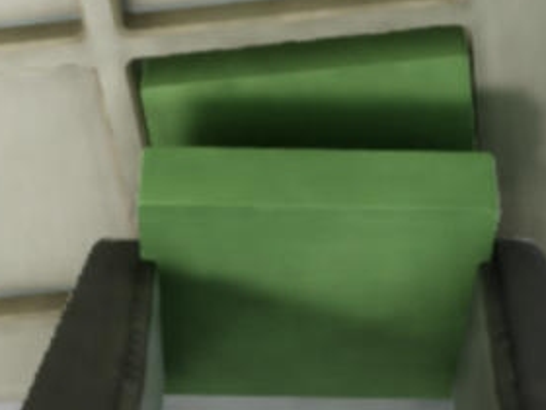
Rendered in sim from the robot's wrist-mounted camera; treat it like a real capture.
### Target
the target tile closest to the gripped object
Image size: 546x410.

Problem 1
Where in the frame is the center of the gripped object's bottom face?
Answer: x=312, y=252
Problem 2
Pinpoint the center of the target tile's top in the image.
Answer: x=321, y=197
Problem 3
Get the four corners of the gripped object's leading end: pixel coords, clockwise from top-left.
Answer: x=141, y=144, x=494, y=150, x=460, y=344, x=156, y=339
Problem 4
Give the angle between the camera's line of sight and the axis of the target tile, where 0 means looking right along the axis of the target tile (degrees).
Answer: 41°
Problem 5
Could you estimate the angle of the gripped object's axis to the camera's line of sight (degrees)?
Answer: 54°
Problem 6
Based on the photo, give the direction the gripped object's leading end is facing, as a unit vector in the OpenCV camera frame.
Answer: [0.01, -0.74, 0.67]
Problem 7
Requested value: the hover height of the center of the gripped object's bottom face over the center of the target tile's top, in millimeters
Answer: 6.4 mm
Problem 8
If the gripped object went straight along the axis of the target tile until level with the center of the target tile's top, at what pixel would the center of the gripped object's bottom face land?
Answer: x=311, y=197
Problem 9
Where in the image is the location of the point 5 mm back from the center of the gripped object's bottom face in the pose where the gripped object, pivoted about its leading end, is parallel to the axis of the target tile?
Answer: x=313, y=298
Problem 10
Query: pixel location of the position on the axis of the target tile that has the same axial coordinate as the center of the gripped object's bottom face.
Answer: x=322, y=252
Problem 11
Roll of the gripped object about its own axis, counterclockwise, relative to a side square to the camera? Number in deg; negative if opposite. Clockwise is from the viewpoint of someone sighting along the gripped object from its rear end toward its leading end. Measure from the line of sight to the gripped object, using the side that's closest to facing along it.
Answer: -2
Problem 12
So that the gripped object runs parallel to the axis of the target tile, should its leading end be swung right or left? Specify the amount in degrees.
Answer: left, 1°
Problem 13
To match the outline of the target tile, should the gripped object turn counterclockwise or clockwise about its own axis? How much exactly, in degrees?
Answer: counterclockwise, 8°
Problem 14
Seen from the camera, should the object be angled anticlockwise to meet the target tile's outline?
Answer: Yes
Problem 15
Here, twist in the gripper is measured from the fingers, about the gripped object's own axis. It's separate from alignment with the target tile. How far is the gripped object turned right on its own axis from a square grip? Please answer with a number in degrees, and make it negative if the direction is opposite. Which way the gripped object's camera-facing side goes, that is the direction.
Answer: -1
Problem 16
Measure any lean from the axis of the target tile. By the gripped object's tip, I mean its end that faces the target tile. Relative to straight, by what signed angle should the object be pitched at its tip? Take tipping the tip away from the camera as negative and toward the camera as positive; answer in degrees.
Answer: -11°
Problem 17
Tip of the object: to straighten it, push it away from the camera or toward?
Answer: Away
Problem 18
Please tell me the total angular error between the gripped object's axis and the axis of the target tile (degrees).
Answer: 11°
